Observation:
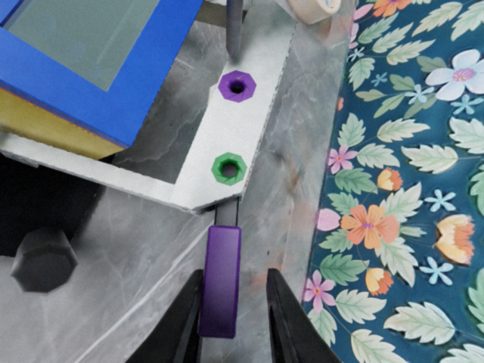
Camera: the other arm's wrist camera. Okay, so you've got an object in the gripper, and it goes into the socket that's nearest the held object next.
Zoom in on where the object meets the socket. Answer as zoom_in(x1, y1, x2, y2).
zoom_in(170, 0, 320, 150)
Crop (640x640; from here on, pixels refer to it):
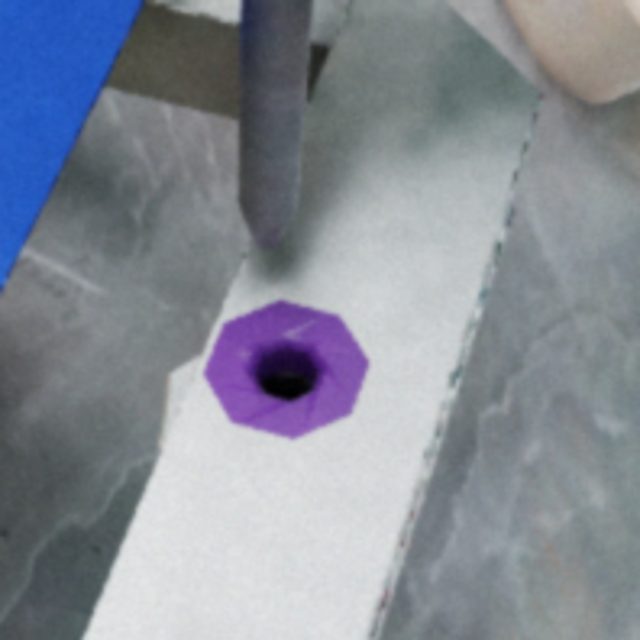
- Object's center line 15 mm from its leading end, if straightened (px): [260, 106]
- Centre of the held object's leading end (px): [265, 243]
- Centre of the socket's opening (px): [286, 368]
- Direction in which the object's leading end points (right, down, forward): [-0.08, 0.35, 0.93]
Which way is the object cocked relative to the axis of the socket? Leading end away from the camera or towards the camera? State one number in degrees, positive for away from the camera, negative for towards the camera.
-4
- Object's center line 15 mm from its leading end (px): [272, 99]
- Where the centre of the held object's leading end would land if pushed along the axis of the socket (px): [267, 296]
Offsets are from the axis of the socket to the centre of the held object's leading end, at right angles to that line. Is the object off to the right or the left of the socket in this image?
The left
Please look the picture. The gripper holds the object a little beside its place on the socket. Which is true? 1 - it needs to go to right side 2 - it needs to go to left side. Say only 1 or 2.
1
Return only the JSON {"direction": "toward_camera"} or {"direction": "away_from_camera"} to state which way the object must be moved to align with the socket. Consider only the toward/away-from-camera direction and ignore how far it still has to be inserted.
{"direction": "toward_camera"}
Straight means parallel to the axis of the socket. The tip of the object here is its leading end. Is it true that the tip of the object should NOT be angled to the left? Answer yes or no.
yes
